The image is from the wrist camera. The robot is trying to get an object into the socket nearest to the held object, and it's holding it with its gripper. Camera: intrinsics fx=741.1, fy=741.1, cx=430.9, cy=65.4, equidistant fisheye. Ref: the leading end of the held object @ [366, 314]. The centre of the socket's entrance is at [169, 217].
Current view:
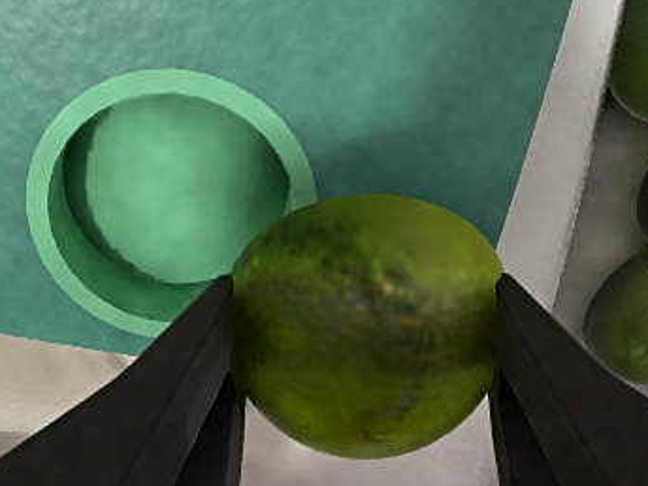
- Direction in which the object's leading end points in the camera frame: [-0.12, -0.40, 0.91]
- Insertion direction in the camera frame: [-0.24, -0.30, 0.92]
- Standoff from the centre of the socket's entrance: 24.7 mm
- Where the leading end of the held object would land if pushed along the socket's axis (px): [343, 235]

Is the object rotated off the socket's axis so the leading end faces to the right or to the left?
Right

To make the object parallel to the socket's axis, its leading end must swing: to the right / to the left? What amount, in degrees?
7 degrees left

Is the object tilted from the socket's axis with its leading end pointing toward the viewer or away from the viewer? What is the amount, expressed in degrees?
6 degrees toward

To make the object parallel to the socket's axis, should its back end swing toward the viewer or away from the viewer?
Toward

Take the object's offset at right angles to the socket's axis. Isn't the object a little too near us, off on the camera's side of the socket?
No
